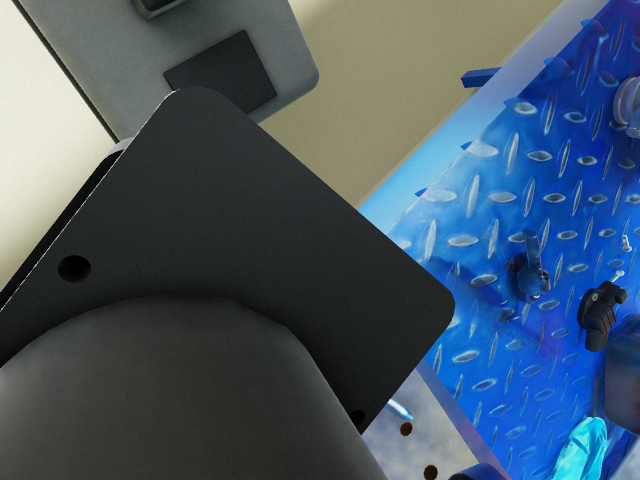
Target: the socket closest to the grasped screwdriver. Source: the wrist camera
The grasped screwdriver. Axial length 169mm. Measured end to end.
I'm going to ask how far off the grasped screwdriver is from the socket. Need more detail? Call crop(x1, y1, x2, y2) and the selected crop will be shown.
crop(350, 380, 450, 480)
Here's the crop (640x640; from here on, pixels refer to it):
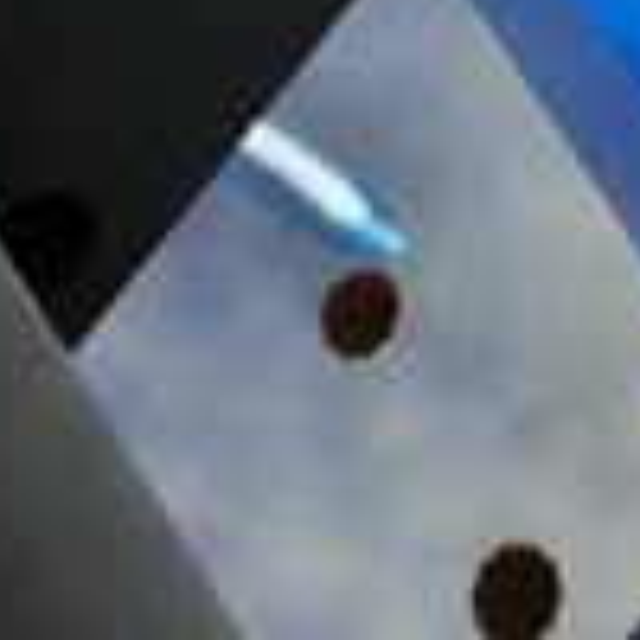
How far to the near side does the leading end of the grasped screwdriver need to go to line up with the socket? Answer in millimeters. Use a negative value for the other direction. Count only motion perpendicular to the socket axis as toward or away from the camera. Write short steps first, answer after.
Leading end at [395, 246], socket at [359, 313]
Gap along the axis ≈ 4.9 mm
Pushed straight in, it lands at [429, 266]
Its miss has a component of 43.4 px to the near side
Scale that way ≈ 11.07 px/mm
Offset = 43.4 / 11.07 = 3.9 mm
So: -3.9
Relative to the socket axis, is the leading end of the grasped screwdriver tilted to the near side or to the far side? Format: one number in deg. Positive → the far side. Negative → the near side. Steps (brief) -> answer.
Leading end at [395, 246]
10 mm back along its center line: [310, 192]
If it were straight, that would be at [325, 204]
The difference has a component of 19.9 px to the far side
At about 11.06 px/mm, that's 19.9 / 11.06 = 1.8 mm
Its tail end leans asin(1.8 / 10) = 10° that way, so its leading end points to the near side
So: -10
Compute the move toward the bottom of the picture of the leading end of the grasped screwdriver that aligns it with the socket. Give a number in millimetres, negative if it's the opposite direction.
5.8
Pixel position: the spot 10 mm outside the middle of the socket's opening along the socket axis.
[290, 273]
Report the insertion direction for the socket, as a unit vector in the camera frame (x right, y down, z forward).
[0.65, 0.54, 0.53]
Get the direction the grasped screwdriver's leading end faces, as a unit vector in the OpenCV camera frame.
[0.73, 0.57, 0.37]
